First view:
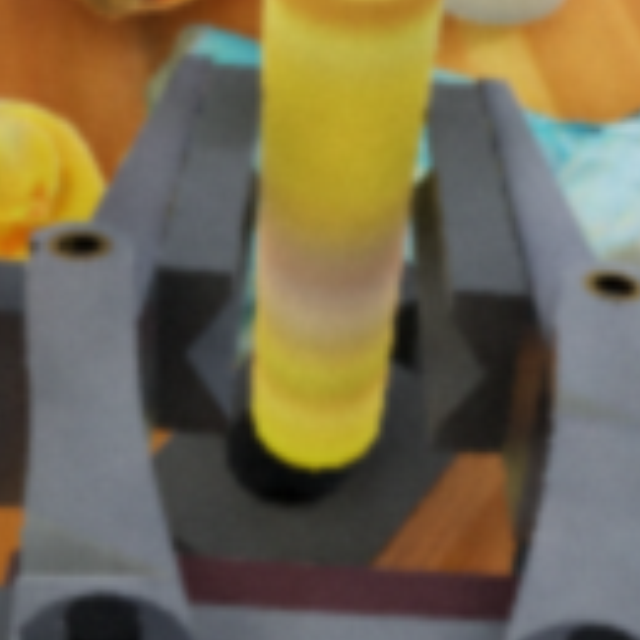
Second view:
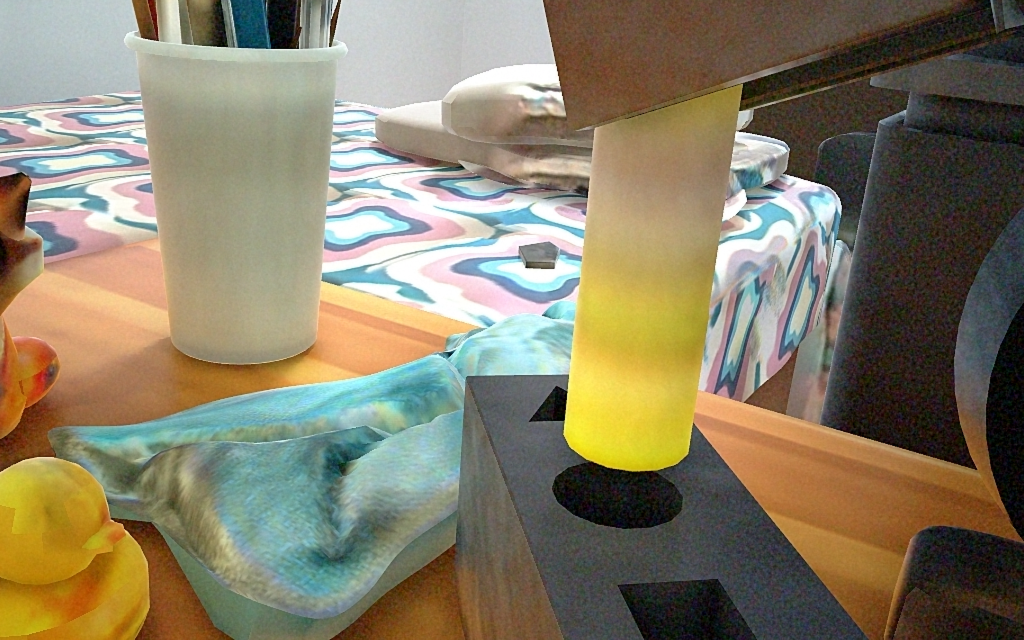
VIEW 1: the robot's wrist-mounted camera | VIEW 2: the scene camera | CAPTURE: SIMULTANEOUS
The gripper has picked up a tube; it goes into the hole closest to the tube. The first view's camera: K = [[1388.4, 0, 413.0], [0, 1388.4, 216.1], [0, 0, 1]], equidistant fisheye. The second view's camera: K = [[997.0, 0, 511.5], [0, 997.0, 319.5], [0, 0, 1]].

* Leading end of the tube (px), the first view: (316, 415)
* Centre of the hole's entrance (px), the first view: (289, 451)
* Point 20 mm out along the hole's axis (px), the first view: (295, 386)
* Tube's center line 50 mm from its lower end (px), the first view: (332, 229)
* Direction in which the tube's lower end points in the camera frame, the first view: [-0.10, 0.66, 0.74]
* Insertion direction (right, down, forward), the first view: [-0.13, 0.67, 0.73]
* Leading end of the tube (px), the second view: (626, 440)
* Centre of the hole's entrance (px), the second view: (617, 493)
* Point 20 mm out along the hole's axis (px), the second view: (630, 388)
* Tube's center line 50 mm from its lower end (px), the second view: (660, 161)
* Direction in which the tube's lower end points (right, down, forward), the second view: [-0.07, 0.93, 0.37]
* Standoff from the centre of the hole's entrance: 7.9 mm
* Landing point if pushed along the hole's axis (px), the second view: (621, 479)
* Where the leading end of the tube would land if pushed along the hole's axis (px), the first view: (313, 440)
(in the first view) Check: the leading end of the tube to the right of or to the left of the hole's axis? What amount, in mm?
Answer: Right, 4.1 mm
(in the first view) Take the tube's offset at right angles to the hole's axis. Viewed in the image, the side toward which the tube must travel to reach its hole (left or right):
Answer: Left
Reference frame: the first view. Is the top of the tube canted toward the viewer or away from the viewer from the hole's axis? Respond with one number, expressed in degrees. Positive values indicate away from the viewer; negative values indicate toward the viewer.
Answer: -1
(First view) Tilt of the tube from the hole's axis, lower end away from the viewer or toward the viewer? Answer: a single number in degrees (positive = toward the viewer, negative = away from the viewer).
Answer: -1
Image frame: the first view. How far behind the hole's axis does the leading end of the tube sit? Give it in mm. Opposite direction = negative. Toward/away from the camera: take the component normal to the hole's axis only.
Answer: +2.9
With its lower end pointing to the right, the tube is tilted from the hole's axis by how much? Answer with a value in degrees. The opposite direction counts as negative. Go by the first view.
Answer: +1
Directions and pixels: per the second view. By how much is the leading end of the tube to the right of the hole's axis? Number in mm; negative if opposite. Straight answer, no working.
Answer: +0.4
